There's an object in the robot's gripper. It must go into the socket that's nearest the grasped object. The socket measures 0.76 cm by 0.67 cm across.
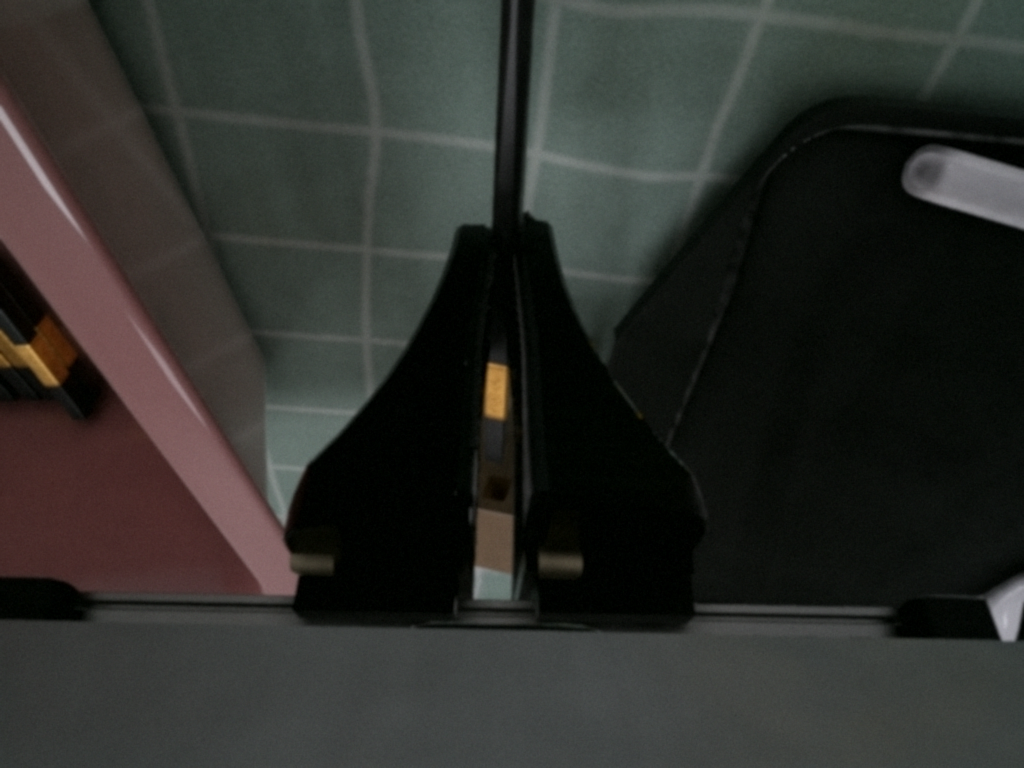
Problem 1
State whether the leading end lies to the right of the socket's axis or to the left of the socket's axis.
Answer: Right
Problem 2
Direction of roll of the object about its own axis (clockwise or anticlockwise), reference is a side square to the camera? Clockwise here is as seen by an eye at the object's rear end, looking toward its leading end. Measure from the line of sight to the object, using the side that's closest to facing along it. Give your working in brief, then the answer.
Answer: Across its leading end, its midline runs from (485, 452) to (505, 456)
Square to the camera, that would run from (485, 454) to (506, 455)
So it's rolled about 13° clockwise
So: Clockwise
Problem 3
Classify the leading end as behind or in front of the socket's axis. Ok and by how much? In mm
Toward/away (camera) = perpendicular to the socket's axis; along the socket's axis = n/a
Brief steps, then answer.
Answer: Leading end at (495, 454), socket at (496, 488)
Gap along the axis ≈ 8.0 mm
Pushed straight in, it lands at (498, 472)
Its miss has a component of 15.3 px away from the viewer
Scale that way ≈ 3.02 px/mm
Offset = 15.3 / 3.02 = 5.1 mm
So: Behind, 5.1 mm
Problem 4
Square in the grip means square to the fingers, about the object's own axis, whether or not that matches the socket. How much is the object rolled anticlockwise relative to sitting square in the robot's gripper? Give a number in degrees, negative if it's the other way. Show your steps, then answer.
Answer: Across its leading end, its midline runs from (485, 452) to (505, 456)
Square in the fingers, that would run from (485, 454) to (506, 454)
So it's rolled about 14° clockwise
So: -14
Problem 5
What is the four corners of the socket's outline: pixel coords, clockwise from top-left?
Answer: (488, 474), (512, 479), (504, 502), (480, 497)
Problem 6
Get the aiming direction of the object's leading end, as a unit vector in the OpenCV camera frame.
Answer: [-0.05, 0.70, 0.71]
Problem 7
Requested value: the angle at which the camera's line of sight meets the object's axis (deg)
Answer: 39°
